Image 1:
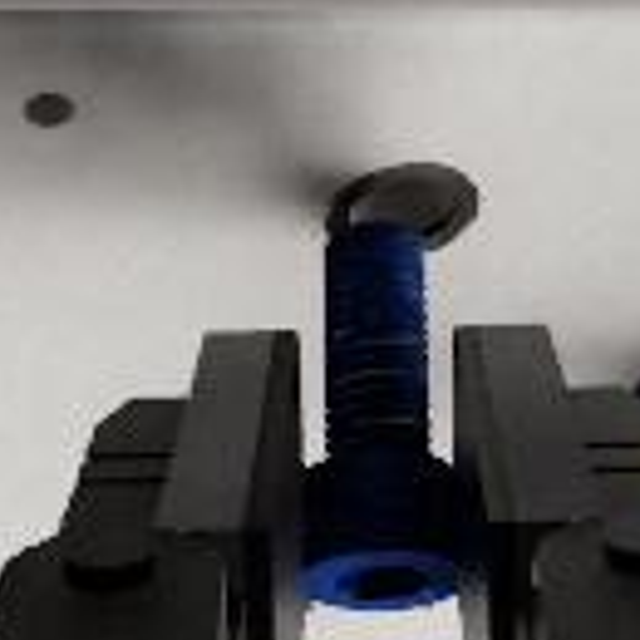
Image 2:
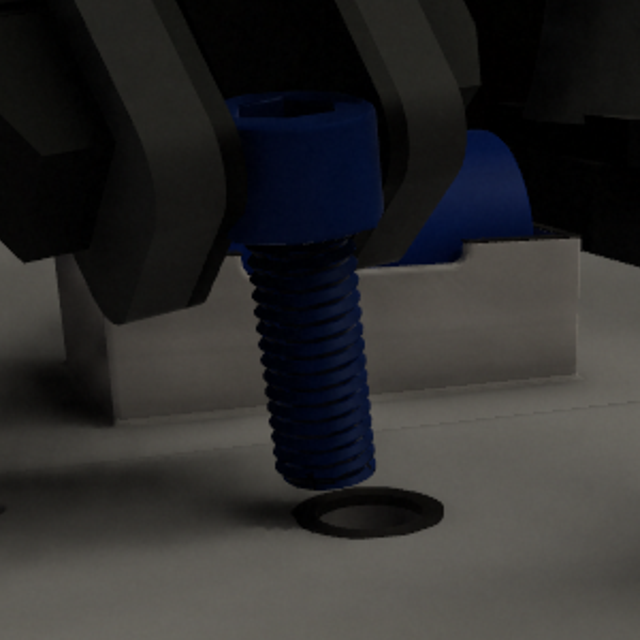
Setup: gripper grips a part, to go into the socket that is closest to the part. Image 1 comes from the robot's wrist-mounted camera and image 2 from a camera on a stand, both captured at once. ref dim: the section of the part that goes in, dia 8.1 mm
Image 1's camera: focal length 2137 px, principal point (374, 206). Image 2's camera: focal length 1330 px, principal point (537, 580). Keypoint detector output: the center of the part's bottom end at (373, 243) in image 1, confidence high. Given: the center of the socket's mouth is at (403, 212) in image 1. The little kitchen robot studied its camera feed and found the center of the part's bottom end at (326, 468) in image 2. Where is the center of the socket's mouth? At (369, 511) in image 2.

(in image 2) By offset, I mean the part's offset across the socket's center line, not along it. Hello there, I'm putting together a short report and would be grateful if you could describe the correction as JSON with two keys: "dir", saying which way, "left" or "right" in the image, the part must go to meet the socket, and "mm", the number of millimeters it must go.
{"dir": "right", "mm": 3.4}

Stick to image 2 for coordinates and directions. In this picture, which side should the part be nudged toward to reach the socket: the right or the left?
It should be nudged toward the right.

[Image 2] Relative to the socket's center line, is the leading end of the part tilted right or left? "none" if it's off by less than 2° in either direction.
Right

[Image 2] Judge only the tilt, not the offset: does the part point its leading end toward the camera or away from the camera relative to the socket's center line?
Away

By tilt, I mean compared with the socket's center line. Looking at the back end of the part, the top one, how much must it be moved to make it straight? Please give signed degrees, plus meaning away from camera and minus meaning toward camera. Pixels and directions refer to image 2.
+9°
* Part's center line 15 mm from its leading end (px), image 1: (378, 415)
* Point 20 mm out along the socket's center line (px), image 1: (444, 423)
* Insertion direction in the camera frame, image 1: [-0.15, -0.79, 0.59]
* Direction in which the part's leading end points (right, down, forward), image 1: [-0.02, -0.86, 0.51]
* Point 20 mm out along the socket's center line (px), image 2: (361, 267)
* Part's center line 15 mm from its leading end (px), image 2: (306, 291)
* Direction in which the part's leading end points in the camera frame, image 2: [0.02, 0.86, 0.52]
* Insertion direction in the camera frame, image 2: [-0.02, 0.93, 0.37]
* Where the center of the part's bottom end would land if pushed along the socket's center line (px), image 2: (328, 512)
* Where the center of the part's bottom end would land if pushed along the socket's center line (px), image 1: (366, 205)

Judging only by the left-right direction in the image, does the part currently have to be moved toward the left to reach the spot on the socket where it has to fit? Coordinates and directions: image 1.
No

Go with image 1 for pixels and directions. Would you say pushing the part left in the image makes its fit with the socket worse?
Yes
